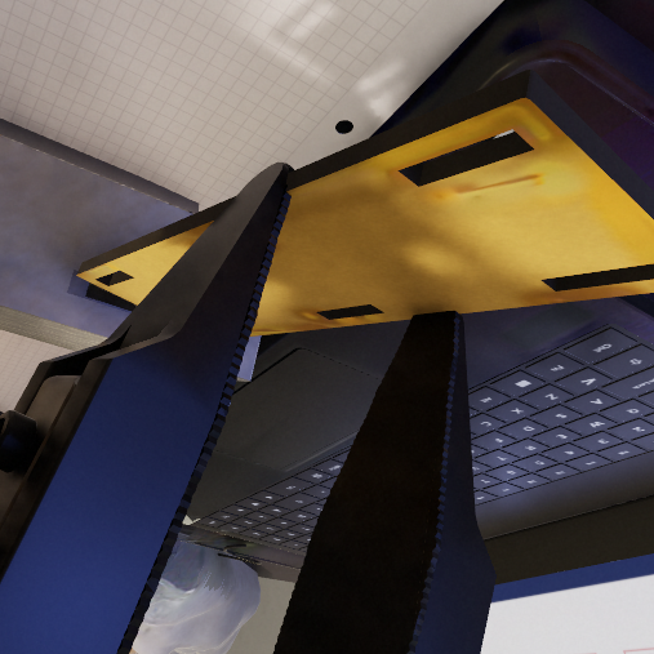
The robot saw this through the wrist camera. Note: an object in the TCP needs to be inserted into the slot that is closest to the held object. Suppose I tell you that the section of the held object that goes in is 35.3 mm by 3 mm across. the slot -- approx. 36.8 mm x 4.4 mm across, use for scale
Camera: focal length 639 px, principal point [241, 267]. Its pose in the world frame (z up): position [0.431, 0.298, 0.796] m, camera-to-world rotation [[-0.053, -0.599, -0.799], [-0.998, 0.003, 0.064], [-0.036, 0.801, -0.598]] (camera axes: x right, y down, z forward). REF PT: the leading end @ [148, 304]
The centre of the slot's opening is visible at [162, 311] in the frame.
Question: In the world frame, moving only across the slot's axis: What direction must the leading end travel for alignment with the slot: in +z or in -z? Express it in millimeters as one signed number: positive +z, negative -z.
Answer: 0
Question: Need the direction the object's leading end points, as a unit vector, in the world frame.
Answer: [-0.71, 0.61, -0.34]
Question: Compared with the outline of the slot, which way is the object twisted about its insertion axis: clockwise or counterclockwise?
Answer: It's twisted clockwise.
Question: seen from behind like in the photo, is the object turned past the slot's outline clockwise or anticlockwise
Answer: clockwise
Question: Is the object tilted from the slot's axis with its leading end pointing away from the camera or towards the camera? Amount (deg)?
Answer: 8 degrees towards
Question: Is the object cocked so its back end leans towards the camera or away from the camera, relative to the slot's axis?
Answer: Away
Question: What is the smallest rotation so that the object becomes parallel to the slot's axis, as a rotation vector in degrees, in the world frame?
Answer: [-4, -2, 6]
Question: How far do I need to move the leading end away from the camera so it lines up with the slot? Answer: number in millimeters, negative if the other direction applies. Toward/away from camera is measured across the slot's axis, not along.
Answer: 5
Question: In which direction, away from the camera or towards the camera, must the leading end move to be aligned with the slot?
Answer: Away
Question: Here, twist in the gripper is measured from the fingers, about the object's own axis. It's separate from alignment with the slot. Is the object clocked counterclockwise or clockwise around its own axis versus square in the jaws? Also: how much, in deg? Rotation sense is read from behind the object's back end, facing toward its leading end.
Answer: 5 degrees counterclockwise
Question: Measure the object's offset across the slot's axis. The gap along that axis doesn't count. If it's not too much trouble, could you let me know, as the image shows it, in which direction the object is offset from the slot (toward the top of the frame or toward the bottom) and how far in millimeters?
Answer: Toward the top of the frame, 2 mm
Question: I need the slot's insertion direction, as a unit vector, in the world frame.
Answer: [-0.76, 0.51, -0.41]
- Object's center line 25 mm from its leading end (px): [206, 290]
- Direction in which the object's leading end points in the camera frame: [-0.56, 0.15, 0.81]
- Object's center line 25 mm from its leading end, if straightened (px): [191, 293]
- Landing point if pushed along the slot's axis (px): [140, 306]
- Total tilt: 8 degrees
